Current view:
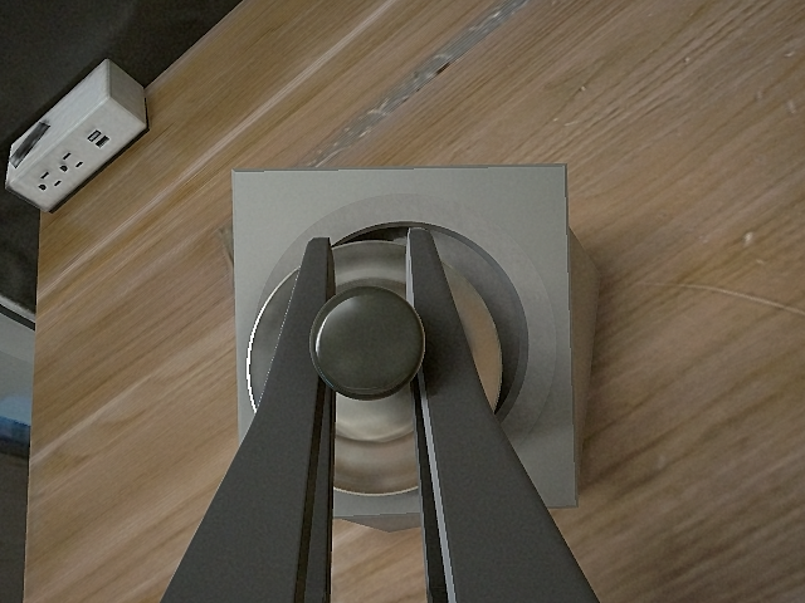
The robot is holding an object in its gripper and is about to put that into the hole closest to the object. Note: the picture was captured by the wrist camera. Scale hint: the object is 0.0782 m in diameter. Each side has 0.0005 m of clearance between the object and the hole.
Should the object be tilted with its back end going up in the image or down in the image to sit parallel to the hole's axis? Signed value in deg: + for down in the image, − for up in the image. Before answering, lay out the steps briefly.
Leading end at (375, 365)
50 mm back along its center line: (372, 360)
If it were straight, that would be at (378, 382)
The difference has a component of 21.8 px up in the image
At about 4.29 px/mm, that's 21.8 / 4.29 = 5.1 mm
Its back end leans asin(5.1 / 50) = 6° that way, so its leading end points down in the image
Answer: 6

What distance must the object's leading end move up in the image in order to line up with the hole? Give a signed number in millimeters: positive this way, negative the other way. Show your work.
Leading end at (375, 365), hole at (406, 345)
Gap along the axis ≈ 5.6 mm
Pushed straight in, it lands at (375, 363)
Its miss has a component of 18.7 px down in the image
Scale that way ≈ 3.14 px/mm
Offset = 18.7 / 3.14 = 6.0 mm
Answer: 6.0

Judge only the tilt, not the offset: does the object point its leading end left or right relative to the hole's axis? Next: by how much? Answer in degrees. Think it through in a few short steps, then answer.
Leading end at (375, 365)
50 mm back along its center line: (372, 360)
If it were straight, that would be at (378, 382)
The difference has a component of 6.0 px left
At about 4.29 px/mm, that's 6.0 / 4.29 = 1.4 mm
Its back end leans asin(1.4 / 50) = 2° that way, so its leading end points right
Answer: 2° right

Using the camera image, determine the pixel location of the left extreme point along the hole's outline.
(281, 345)

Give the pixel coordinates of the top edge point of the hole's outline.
(406, 221)

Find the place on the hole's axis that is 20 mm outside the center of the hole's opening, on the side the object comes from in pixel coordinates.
(410, 348)

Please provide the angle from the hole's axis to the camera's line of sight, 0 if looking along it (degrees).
5
